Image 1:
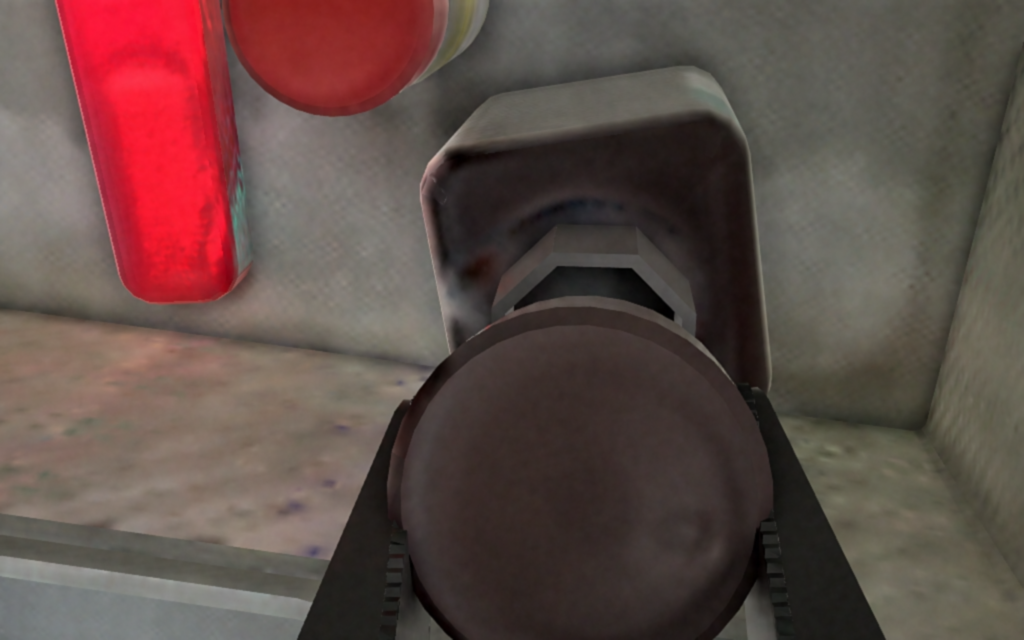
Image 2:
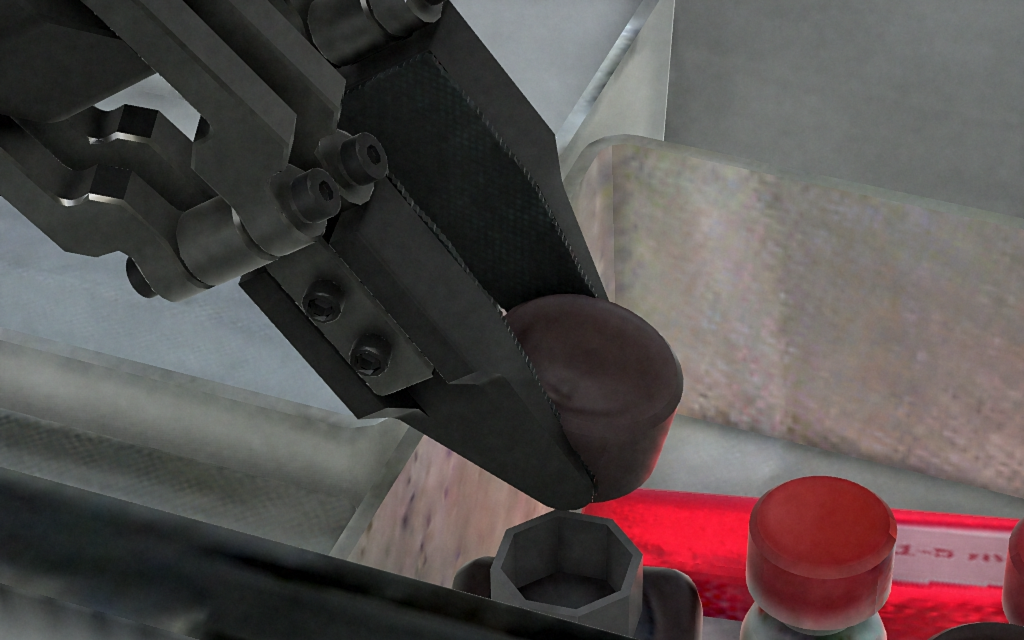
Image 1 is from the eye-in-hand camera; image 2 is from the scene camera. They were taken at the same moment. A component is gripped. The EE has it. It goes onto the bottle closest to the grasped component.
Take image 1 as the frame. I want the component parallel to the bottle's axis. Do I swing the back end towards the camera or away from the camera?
Away

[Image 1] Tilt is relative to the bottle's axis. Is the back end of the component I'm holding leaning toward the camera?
Yes.

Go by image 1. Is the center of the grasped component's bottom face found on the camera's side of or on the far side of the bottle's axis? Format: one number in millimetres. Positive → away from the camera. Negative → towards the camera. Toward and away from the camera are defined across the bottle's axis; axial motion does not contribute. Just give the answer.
+0.4
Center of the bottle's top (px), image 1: (591, 350)
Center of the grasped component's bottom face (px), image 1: (584, 460)
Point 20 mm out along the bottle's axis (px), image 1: (587, 430)
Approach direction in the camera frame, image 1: [0.08, -0.32, 0.94]
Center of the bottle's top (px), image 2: (567, 561)
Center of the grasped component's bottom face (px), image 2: (563, 433)
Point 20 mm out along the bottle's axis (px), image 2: (566, 461)
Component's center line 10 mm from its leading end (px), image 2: (581, 384)
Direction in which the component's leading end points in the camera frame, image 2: [-0.23, 0.70, 0.68]
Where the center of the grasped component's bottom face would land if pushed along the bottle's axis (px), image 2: (565, 560)
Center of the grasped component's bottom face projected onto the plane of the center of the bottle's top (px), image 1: (589, 354)
